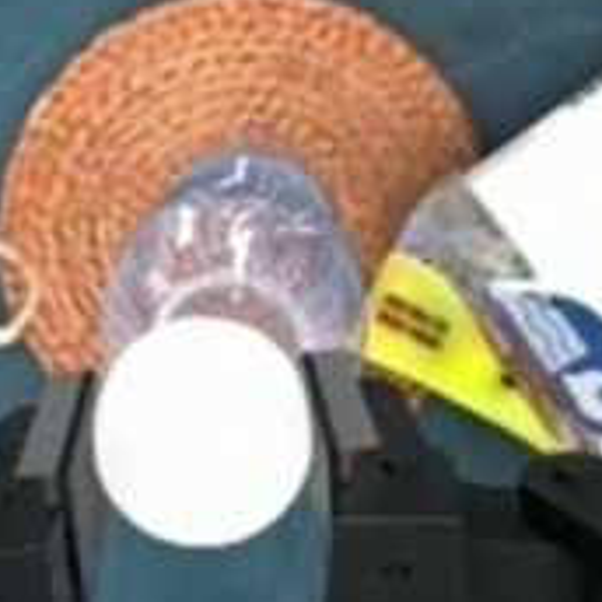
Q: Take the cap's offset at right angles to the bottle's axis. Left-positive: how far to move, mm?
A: -3 mm
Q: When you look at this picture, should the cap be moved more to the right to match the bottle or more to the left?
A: right
